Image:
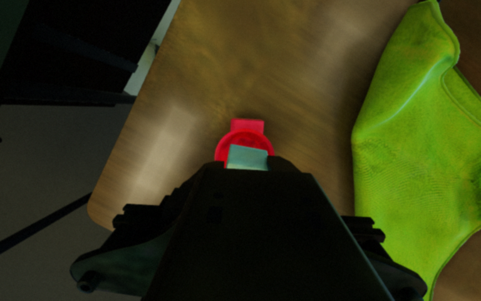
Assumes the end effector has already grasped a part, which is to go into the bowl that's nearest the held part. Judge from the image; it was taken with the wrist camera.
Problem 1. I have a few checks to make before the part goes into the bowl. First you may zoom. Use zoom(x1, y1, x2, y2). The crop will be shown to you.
zoom(180, 90, 300, 210)
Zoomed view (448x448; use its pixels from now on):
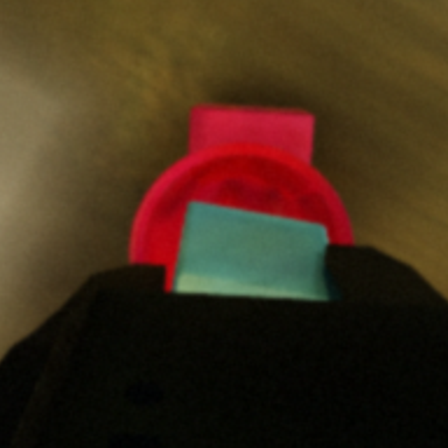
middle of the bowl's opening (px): x=241, y=255
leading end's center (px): x=243, y=271
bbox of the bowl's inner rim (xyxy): [140, 154, 342, 352]
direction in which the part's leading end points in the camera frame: [0.02, -0.46, 0.89]
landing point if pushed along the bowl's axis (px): x=242, y=235
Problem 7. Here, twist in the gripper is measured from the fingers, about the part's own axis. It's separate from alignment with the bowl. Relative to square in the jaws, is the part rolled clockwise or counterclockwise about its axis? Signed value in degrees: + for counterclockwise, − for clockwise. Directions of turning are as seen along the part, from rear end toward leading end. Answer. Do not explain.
-8.1
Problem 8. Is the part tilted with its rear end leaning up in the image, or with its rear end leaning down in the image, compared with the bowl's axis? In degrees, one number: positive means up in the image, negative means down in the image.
-16.6
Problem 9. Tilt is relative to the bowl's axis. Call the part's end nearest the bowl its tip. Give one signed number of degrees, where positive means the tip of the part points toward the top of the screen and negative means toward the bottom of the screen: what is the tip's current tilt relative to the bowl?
16.6
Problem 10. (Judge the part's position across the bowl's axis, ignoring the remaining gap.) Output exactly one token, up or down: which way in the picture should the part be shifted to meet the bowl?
down
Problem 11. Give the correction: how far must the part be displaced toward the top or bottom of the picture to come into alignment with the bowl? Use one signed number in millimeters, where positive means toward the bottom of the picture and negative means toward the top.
+4.3 mm
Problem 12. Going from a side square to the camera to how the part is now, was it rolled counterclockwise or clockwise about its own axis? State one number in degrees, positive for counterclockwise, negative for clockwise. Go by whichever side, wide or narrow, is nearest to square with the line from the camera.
-11.6
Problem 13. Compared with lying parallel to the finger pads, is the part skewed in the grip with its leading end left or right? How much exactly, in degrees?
0.3 deg left
